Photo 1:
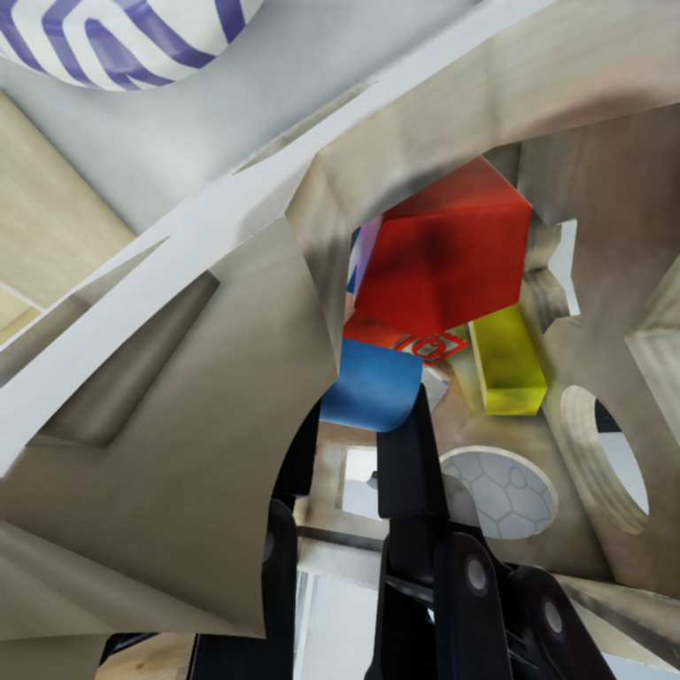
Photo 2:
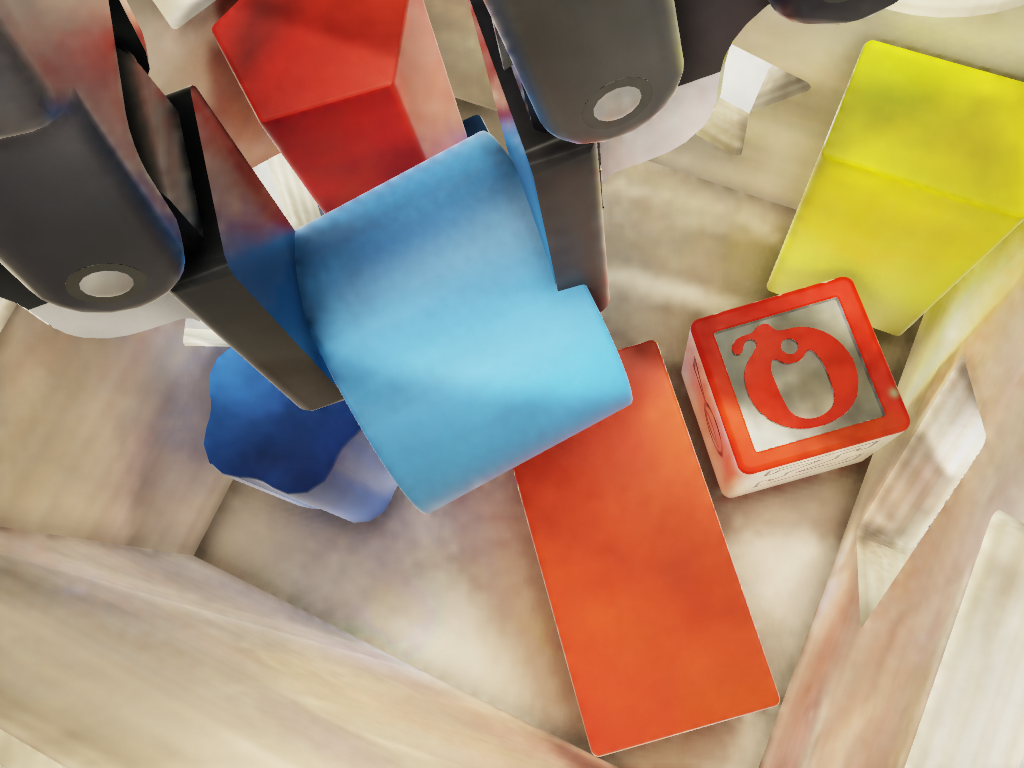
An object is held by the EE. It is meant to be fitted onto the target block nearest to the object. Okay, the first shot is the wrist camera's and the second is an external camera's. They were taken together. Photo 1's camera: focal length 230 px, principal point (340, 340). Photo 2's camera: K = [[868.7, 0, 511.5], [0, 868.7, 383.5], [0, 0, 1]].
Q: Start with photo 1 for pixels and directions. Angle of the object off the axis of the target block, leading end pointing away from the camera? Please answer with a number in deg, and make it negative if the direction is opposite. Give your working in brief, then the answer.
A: If it were straight, the object would be seen about 60° from end-on
It's seen about 64° from end-on
Its back end leans 64 - 60 = 4° farther from the camera, so its leading end points closer to the camera
=> -4
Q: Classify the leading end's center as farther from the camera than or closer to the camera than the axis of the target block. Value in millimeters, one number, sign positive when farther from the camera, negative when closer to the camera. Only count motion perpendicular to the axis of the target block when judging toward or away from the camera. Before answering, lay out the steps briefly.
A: Leading end at (354, 374), target block at (356, 348)
Gap along the axis ≈ 36.0 mm
Pushed straight on, it lands at (360, 306)
Its miss has a component of 41.8 px closer to the camera
Scale that way ≈ 1.27 px/mm
Offset = 41.8 / 1.27 = 32.9 mm
=> -32.9
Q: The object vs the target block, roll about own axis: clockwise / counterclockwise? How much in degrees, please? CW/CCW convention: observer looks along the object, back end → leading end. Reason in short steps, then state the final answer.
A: Across its leading end, its midline runs from (313, 365) to (394, 383)
Matched to the target block, that would run from (315, 361) to (389, 386)
So it's rolled about 12° counterclockwise
=> 12° counterclockwise
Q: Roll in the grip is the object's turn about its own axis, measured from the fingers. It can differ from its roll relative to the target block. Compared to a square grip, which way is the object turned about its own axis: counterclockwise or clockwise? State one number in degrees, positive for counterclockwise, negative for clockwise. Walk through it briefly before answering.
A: Across its leading end, its midline runs from (313, 365) to (394, 383)
Square in the fingers, that would run from (315, 362) to (390, 386)
So it's rolled about 11° counterclockwise
=> 11
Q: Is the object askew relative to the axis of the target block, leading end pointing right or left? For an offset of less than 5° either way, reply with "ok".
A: ok
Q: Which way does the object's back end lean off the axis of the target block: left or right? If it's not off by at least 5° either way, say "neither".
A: neither
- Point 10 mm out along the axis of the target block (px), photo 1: (355, 363)
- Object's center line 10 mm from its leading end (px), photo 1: (351, 401)
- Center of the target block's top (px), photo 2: (626, 535)
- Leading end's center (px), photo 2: (455, 321)
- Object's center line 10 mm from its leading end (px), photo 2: (442, 298)
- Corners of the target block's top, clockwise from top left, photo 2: (488, 386), (656, 335), (785, 706), (592, 760)
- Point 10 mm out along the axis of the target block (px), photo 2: (626, 528)
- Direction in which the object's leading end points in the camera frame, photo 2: [0.10, 0.22, 0.97]
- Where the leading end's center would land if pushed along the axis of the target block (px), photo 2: (495, 392)
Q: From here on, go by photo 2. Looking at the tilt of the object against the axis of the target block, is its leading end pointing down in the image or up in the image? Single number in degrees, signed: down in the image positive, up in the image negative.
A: -3
